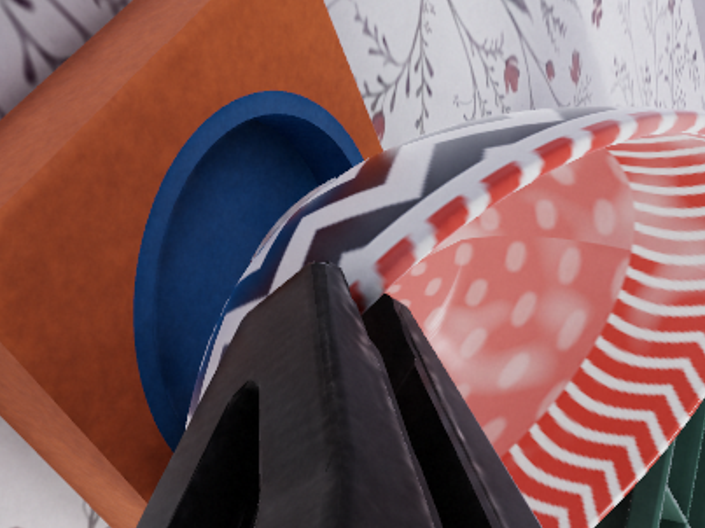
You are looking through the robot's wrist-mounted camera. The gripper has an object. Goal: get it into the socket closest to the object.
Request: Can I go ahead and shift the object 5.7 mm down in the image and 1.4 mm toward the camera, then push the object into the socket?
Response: Not yet. Tilt the object's tail end 31° up in the image and 13° away from the camera, pivoting on its leading end. Then make that move, and guide it straight in.

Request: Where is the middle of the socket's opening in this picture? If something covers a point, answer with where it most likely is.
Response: (284, 293)

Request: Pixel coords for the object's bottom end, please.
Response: (344, 271)

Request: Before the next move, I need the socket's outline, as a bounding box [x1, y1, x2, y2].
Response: [154, 114, 376, 469]

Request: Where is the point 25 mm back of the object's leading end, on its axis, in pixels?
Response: (418, 346)

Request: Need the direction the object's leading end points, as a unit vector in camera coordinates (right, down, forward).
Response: [-0.53, -0.56, 0.63]

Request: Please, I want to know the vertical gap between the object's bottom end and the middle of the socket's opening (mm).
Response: 13.8 mm

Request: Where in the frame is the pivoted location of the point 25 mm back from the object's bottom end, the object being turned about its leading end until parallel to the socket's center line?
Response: (456, 281)

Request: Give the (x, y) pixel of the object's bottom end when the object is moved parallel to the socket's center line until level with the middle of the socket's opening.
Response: (290, 267)
